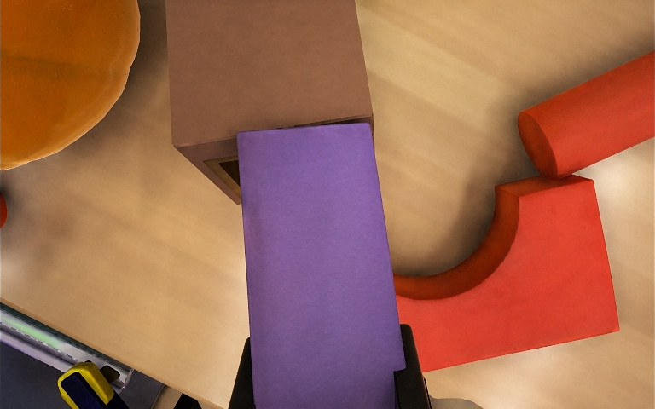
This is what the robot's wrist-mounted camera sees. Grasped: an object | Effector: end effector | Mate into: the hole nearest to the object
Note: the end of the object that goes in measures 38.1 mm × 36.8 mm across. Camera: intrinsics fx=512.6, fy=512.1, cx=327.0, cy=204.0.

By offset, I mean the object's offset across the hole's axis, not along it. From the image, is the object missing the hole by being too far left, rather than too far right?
No
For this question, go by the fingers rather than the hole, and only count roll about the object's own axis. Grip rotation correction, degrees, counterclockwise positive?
+9.4°
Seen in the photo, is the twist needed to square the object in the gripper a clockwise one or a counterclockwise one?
It's a counterclockwise twist.
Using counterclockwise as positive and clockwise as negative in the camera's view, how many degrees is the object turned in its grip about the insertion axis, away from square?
-9.4°
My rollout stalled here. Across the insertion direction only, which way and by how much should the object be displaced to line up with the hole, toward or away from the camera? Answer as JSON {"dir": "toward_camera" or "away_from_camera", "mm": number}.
{"dir": "away_from_camera", "mm": 24.9}
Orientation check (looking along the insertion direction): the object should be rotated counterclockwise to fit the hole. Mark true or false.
True
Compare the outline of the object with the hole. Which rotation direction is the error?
Clockwise
